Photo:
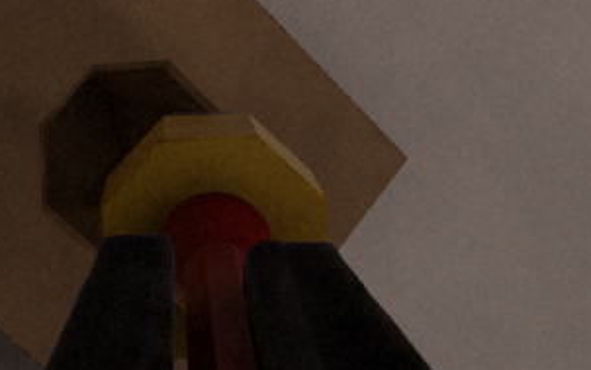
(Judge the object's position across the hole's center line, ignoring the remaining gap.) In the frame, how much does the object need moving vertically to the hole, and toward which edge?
0.6 mm, toward the bottom edge

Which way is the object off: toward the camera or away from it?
Away from the camera, 1.6 mm.

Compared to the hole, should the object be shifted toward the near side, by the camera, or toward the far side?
Toward the near side, 1.6 mm.

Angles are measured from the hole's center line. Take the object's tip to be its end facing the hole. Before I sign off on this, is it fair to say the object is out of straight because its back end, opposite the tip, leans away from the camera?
No

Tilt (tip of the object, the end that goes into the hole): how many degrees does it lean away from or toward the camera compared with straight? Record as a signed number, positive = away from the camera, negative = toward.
20°

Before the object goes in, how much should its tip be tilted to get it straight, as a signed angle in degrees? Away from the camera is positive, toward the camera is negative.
-20°

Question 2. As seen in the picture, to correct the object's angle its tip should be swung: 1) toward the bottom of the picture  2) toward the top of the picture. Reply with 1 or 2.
1

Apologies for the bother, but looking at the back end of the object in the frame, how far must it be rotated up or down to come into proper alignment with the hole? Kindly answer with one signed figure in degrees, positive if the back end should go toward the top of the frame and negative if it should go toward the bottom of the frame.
+12°

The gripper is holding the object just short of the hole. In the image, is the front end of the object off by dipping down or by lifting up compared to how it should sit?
up
